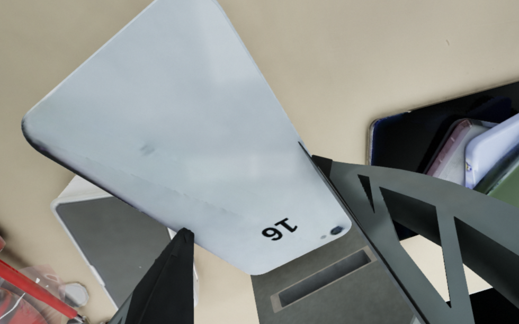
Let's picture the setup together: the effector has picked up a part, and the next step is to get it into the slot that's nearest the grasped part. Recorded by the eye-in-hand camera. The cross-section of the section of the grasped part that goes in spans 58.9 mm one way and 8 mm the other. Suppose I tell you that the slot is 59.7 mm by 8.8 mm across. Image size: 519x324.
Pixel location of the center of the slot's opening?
(323, 278)
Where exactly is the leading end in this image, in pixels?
(300, 248)
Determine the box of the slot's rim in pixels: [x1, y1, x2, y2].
[278, 249, 371, 307]
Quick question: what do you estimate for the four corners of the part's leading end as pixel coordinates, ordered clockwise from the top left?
(258, 261), (341, 220), (348, 233), (260, 276)
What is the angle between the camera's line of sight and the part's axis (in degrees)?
32.0°
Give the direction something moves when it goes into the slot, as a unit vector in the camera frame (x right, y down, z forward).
[0.44, 0.73, 0.52]
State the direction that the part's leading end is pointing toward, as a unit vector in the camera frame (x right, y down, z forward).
[0.51, 0.62, 0.59]
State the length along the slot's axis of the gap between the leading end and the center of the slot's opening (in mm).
36.1 mm
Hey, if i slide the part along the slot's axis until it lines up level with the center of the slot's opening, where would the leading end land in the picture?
(321, 280)
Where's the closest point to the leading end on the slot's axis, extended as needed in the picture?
(302, 246)
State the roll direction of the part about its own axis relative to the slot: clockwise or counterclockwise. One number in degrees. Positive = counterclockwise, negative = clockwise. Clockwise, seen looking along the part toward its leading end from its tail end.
-6.1
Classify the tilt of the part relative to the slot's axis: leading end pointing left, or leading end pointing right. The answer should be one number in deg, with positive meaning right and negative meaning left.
+4.9
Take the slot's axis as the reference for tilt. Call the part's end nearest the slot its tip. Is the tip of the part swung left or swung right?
It's swung right.
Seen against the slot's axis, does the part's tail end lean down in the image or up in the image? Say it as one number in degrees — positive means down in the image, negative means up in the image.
+7.4
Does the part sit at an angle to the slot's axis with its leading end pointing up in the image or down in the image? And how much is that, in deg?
up, 7.4°
